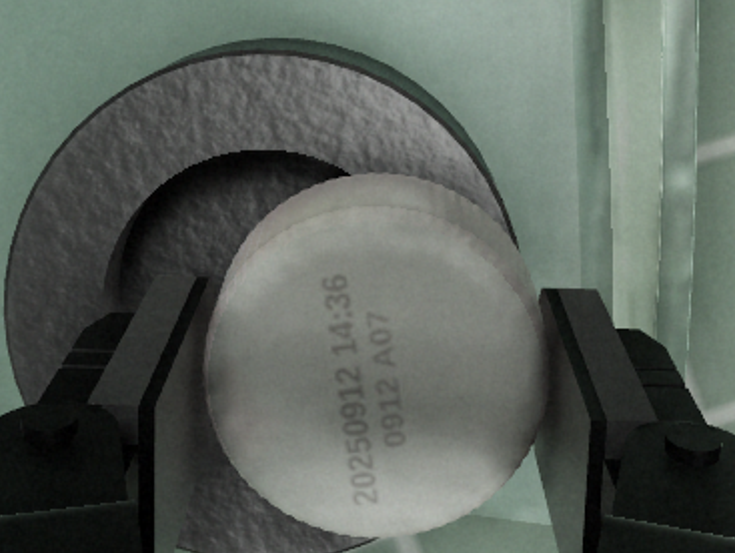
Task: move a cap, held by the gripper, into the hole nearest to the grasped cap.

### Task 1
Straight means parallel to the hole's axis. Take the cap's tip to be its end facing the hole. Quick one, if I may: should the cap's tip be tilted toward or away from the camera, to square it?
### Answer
Away
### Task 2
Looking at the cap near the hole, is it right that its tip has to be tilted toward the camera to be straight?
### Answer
No
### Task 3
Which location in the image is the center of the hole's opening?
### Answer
[264, 310]
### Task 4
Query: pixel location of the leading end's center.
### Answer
[378, 327]
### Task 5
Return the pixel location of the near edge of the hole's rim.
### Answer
[296, 152]
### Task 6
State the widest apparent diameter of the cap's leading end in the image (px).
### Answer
322 px
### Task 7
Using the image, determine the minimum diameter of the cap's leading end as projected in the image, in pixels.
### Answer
304 px
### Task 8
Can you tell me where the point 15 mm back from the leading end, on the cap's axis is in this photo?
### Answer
[375, 380]
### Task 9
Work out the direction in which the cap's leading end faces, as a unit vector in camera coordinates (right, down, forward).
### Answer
[0.01, -0.15, 0.99]
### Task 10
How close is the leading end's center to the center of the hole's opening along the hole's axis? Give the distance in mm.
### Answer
3.1 mm
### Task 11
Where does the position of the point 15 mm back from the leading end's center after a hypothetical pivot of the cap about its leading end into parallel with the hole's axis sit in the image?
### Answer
[376, 368]
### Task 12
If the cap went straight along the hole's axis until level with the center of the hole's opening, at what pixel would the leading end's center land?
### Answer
[378, 320]
